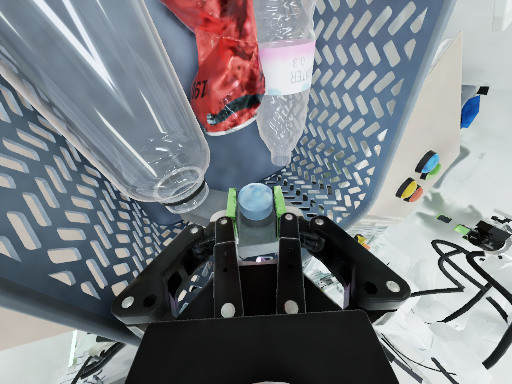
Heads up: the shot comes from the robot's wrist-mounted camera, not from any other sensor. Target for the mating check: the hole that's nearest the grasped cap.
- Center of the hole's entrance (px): (257, 213)
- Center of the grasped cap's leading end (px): (256, 206)
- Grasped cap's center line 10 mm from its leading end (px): (256, 200)
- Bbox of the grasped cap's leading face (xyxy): [240, 194, 272, 220]
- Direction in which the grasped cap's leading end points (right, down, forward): [0.02, 0.62, 0.79]
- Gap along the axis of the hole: 9.7 mm
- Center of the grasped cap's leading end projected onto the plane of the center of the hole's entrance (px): (257, 214)
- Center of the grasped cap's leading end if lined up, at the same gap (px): (256, 206)
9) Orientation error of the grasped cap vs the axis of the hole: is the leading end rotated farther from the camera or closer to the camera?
Farther
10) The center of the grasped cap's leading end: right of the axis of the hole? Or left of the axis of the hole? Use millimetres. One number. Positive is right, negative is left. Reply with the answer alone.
0.0
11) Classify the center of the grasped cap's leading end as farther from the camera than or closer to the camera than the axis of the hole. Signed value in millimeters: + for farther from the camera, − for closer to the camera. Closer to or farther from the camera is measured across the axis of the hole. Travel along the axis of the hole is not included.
-0.2
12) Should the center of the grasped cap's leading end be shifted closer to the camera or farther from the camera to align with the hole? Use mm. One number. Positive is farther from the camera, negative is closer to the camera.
0.2
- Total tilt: 12.7°
